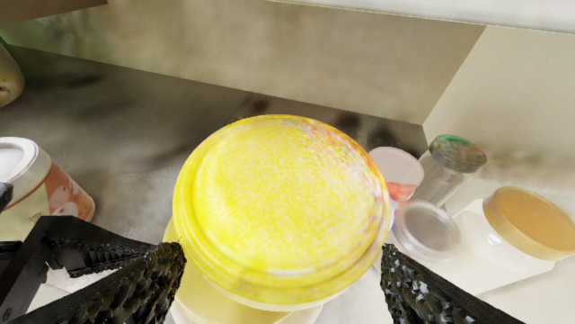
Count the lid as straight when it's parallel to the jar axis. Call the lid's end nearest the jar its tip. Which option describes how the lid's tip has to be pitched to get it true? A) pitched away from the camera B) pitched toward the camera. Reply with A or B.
B
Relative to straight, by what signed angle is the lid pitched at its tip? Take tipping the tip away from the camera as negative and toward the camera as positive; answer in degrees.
-3.7°
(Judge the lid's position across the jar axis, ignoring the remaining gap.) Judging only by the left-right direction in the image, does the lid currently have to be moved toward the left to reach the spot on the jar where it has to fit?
Yes
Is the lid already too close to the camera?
No
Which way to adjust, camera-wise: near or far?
Near.
